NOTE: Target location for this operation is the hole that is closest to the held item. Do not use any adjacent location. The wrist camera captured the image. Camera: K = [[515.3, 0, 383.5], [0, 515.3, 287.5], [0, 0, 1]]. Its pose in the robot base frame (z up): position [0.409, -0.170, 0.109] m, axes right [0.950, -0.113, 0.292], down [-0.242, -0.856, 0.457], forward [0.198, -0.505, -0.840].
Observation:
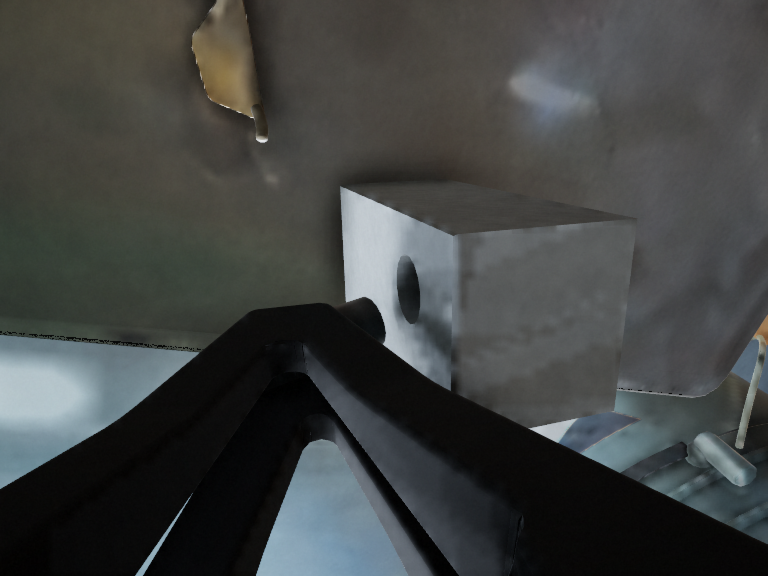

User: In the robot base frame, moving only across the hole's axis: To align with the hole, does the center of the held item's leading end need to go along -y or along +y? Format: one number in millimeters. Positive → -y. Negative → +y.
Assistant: -8.0

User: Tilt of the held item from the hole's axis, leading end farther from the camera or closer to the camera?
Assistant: Farther

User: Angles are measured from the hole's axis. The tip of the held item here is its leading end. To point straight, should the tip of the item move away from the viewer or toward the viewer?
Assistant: toward

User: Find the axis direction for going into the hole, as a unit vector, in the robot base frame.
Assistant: [0.99, -0.15, 0.00]

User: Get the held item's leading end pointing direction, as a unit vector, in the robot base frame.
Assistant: [0.97, -0.07, -0.24]

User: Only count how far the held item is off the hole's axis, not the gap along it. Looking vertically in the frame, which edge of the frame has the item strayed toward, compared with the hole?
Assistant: The bottom edge

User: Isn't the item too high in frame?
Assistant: No

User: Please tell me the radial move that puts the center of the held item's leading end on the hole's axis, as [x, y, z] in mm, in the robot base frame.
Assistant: [1.2, 8.0, 3.8]

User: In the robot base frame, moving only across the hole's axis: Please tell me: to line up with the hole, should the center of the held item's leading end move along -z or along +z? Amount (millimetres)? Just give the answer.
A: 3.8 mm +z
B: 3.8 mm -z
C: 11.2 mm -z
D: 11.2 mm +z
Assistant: A

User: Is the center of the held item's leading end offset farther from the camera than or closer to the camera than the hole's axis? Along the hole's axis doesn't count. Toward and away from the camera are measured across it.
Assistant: Farther

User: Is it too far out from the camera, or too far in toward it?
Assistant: Too far out from the camera, 7.5 mm.

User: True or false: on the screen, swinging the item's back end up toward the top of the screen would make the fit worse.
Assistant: False
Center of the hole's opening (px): (407, 289)
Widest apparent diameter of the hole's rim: 70 px
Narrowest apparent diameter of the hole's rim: 22 px
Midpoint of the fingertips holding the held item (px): (301, 339)
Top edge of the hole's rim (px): (403, 254)
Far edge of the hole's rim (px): (397, 291)
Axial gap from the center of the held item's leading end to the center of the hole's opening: 4.9 mm
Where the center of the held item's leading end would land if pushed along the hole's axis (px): (398, 317)
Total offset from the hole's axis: 8.9 mm
